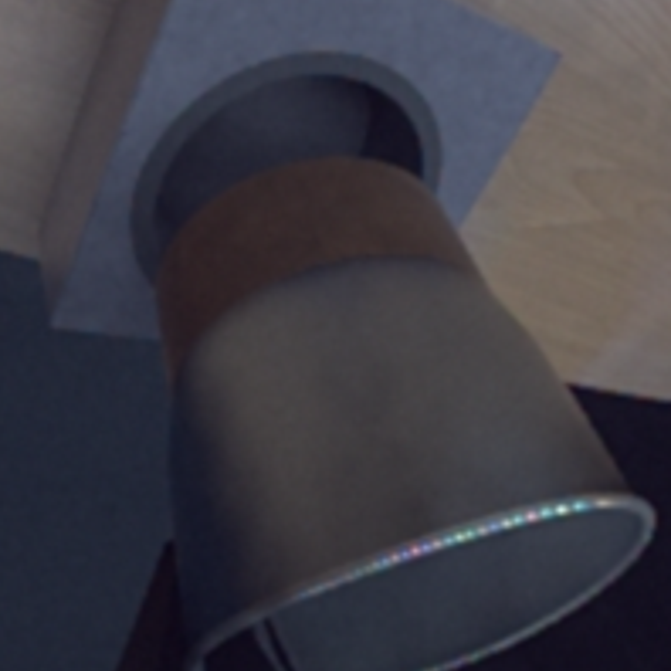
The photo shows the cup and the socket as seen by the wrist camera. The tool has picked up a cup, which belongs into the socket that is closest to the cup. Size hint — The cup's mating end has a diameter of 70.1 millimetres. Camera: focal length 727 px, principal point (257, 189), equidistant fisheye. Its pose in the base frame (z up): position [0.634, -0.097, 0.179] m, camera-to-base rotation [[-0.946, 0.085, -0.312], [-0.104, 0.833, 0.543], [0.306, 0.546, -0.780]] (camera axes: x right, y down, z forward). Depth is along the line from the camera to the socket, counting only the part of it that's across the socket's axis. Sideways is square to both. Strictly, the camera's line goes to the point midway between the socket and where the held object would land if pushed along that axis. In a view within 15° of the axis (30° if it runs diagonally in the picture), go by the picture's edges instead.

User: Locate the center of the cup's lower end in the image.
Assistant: (308, 281)
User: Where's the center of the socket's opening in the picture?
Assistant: (296, 206)
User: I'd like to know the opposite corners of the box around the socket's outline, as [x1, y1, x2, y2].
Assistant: [153, 74, 423, 313]
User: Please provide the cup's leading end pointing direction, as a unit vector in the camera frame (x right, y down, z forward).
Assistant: [-0.19, -0.60, 0.78]
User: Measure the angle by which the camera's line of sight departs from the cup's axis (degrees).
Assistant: 47 degrees
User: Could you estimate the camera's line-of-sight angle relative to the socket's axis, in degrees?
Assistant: 41 degrees
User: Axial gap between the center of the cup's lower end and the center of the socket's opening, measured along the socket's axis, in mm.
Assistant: 25 mm
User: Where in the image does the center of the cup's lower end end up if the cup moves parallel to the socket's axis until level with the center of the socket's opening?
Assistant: (273, 219)
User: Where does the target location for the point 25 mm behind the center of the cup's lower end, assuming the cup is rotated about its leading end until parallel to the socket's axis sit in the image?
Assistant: (352, 360)
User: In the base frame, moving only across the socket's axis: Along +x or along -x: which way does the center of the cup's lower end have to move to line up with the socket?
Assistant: -x
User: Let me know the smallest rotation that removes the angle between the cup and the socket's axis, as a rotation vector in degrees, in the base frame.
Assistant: [3, -6, 0]
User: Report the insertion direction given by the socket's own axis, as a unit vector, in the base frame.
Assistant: [0.00, 0.00, -1.00]
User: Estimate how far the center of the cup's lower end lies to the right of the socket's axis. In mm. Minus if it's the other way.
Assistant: -7
